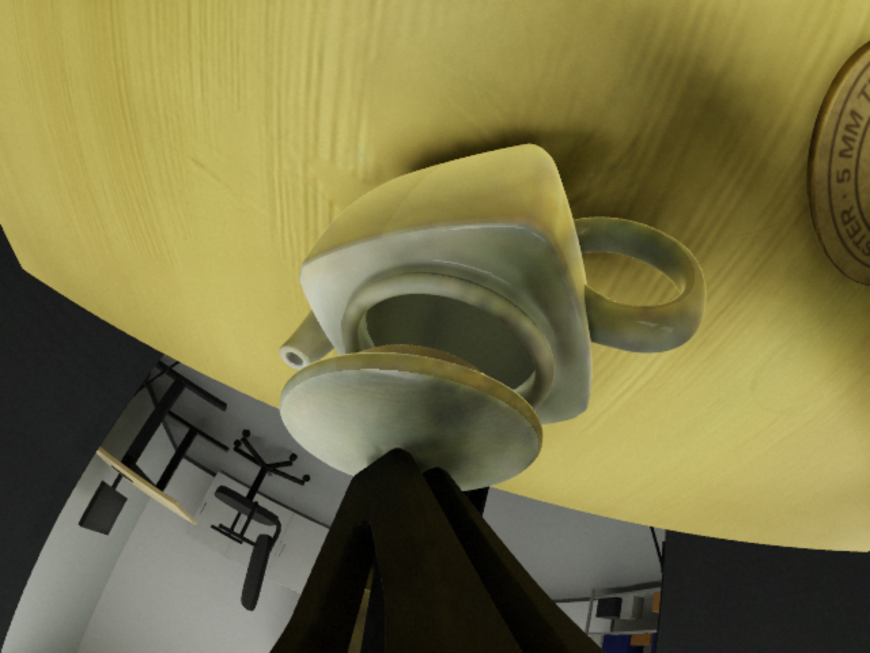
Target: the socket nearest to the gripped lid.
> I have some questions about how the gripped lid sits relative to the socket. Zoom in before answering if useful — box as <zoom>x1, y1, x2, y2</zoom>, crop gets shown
<zoom>300, 140, 730, 570</zoom>
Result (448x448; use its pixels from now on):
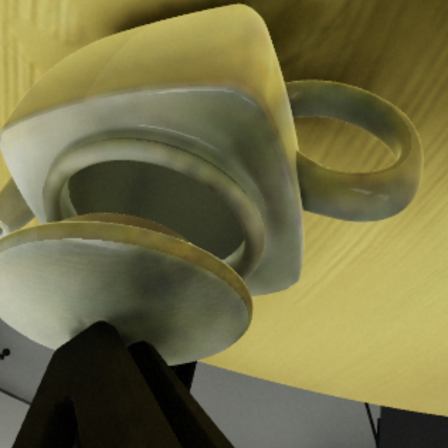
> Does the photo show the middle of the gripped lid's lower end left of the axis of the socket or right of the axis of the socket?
left
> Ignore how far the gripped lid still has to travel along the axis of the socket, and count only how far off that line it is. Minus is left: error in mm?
-3 mm
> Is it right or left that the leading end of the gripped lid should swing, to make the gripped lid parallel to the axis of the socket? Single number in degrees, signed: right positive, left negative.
9
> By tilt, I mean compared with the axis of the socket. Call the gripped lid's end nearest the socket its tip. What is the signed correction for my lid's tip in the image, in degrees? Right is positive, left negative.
9°
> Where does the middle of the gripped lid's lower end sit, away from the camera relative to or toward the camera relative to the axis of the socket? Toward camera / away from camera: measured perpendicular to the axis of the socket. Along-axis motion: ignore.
away
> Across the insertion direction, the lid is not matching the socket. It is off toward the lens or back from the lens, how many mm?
Back from the lens, 8 mm.
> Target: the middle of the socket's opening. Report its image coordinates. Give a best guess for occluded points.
[146, 238]
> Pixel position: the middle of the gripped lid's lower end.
[119, 266]
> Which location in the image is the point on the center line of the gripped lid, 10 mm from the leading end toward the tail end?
[113, 307]
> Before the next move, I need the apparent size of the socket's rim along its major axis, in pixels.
198 px
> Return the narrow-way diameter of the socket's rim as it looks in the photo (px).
122 px
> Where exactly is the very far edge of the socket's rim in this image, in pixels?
[128, 285]
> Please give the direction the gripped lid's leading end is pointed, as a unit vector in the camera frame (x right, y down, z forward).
[0.11, -0.73, 0.67]
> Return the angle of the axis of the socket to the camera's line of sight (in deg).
53°
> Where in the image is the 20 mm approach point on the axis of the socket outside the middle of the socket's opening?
[117, 323]
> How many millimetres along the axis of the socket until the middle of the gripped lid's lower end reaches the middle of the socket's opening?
4 mm
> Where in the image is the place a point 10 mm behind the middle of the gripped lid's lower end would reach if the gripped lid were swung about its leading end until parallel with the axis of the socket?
[105, 305]
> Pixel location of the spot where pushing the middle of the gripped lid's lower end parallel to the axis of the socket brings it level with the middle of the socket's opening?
[124, 253]
